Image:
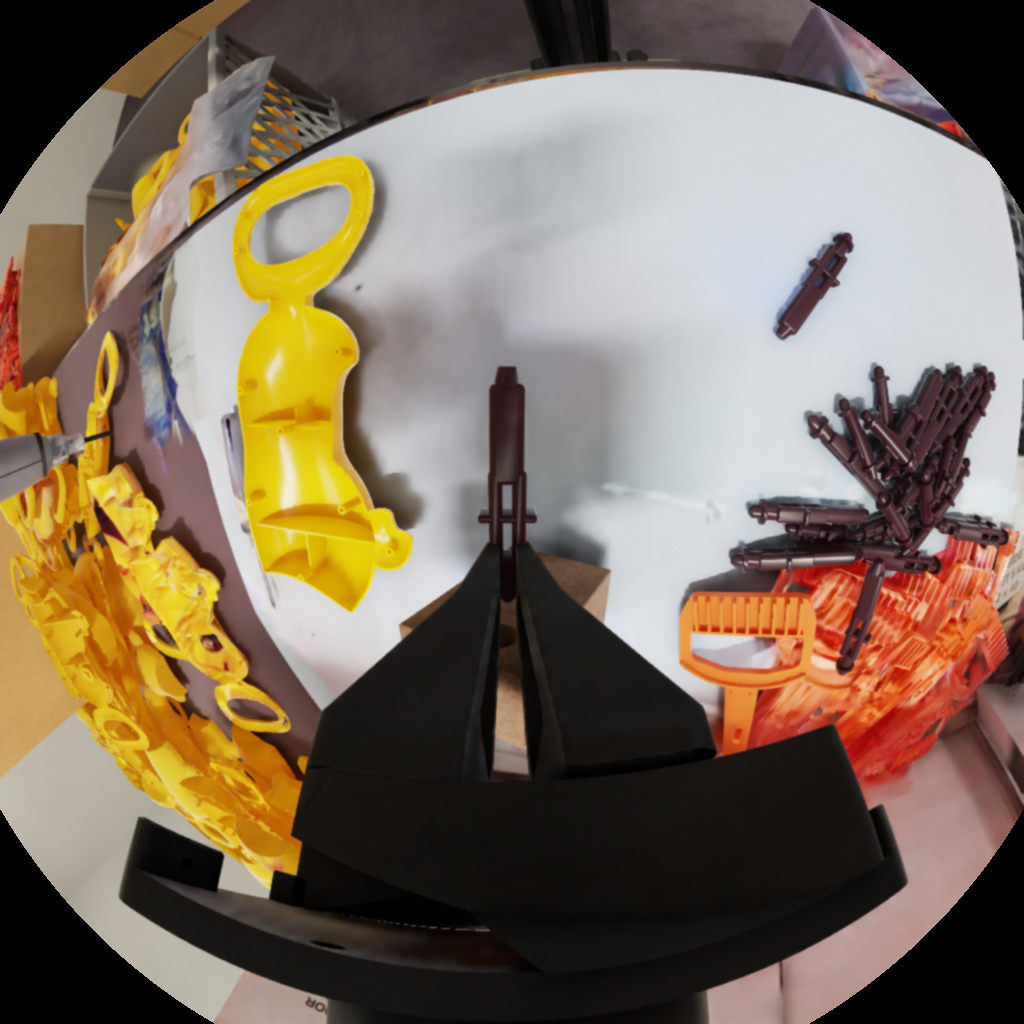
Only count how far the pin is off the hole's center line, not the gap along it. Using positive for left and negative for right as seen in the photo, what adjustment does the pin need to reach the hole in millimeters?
+3 mm
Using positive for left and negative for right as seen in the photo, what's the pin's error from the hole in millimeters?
-3 mm
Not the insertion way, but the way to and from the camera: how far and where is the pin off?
3 mm too close to the camera
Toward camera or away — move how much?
3 mm away from the camera.
